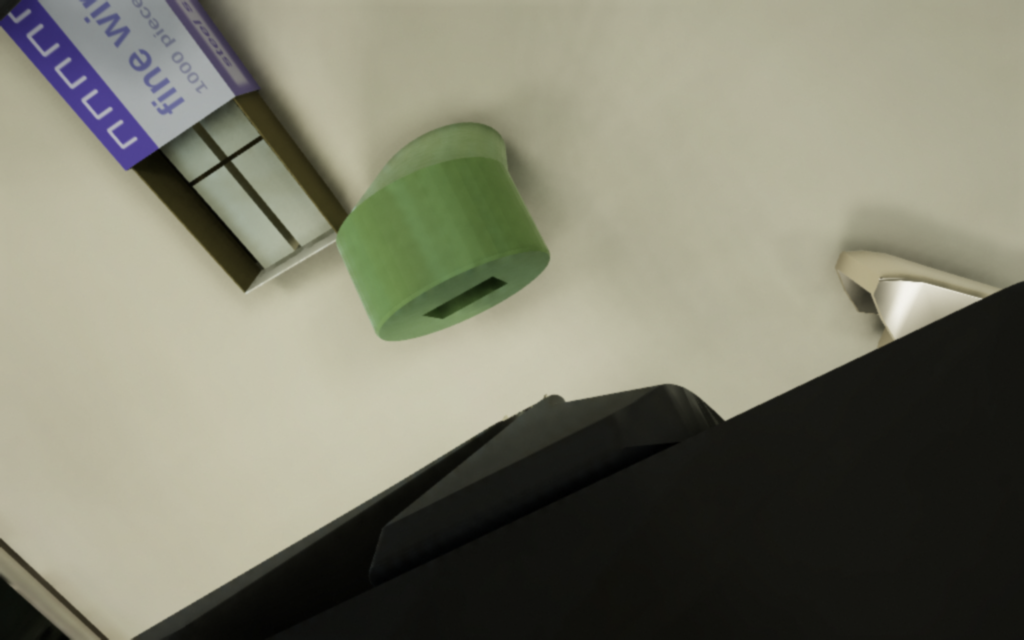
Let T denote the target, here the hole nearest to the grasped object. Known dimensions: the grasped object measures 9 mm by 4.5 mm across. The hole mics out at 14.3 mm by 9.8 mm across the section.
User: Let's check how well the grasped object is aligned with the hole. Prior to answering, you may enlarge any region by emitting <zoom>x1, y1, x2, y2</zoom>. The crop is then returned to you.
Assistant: <zoom>370, 250, 580, 460</zoom>
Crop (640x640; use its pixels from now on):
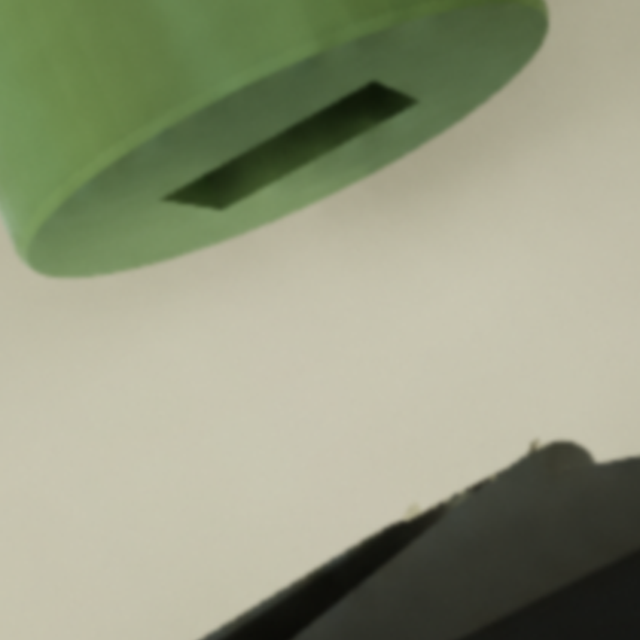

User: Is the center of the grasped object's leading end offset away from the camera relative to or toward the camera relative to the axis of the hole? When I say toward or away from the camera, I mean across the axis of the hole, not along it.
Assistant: Away

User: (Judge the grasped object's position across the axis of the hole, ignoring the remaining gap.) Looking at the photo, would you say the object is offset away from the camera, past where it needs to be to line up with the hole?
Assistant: Yes

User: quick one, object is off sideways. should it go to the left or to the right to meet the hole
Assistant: to the left

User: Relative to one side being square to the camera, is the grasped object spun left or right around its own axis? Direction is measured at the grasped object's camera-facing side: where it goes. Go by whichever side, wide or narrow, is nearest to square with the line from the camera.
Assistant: Left

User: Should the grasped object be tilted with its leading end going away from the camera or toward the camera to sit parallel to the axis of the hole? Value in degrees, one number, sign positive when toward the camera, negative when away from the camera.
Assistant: -11

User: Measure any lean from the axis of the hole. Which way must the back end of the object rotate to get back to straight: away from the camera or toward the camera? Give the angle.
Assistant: Toward the camera, 11°

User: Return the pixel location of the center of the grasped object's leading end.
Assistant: [469, 481]

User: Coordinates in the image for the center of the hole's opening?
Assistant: [293, 149]

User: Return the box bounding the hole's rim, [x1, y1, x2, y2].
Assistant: [159, 80, 420, 210]

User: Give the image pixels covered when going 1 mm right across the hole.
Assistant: 17.0

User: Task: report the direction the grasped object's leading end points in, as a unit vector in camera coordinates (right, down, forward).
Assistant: [-0.48, -0.87, -0.02]

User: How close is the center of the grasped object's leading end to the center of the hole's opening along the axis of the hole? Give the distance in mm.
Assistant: 22 mm

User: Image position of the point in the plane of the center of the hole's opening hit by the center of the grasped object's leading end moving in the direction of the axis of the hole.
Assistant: [313, 157]
